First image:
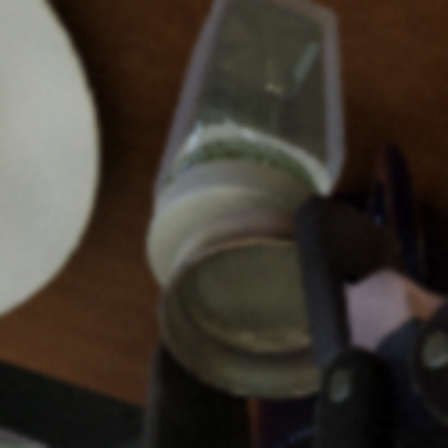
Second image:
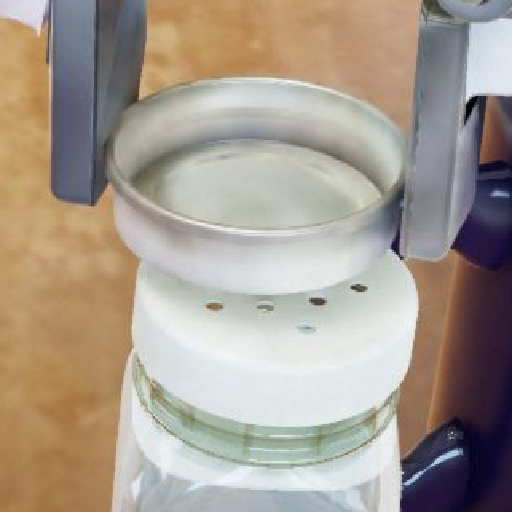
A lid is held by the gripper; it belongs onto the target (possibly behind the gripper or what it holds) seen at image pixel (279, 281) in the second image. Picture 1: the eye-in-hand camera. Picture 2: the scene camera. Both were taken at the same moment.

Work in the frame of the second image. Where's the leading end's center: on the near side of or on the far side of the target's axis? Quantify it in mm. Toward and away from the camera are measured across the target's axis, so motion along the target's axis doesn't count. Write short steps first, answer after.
The second image: leading end at [256, 217], target at [279, 281]
The first image: leading end at [266, 282], target at [234, 260]
Let g be the gap along the axis, d the offset away from the second image's camera, and s the offset to the right in the second image
s ≈ -4.3 mm
In the second image it looks 8.7 mm out along the axis: 0.81 g + 0.58 d = 8.7
In the first image it looks 7.3 mm across the axis (right is positive): 0.93 d - 0.36 s = 7.3
Solving: g = 6.3 mm, d = 6.2 mm
So: far side, 6.2 mm

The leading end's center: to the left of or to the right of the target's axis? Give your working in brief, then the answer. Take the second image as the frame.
Leading end at [256, 217], target at [279, 281]
Gap along the axis ≈ 6.3 mm
Pushed straight on, it lands at [252, 253]
Its miss has a component of 30.2 px left
Scale that way ≈ 6.97 px/mm
Offset = 30.2 / 6.97 = 4.3 mm
So: left

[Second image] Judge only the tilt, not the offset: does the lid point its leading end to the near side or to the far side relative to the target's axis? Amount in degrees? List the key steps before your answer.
Leading end at [256, 217]
10 mm back along its center line: [259, 158]
If it were straight, that would be at [263, 159]
The difference has a component of 1.4 px to the far side
At about 3.87 px/mm, that's 1.4 / 3.87 = 0.4 mm
Its back end leans asin(0.4 / 10) = 2° that way, so its leading end points to the near side
So: near side, 2°
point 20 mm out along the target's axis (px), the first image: [225, 335]
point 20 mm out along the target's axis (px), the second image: [293, 165]
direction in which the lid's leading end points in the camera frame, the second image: [-0.08, 0.85, 0.52]
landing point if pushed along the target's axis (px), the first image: [268, 260]

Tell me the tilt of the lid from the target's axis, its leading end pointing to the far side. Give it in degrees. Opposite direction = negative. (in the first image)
2

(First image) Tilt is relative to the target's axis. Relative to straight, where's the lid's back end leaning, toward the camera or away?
It's leaning toward the camera.
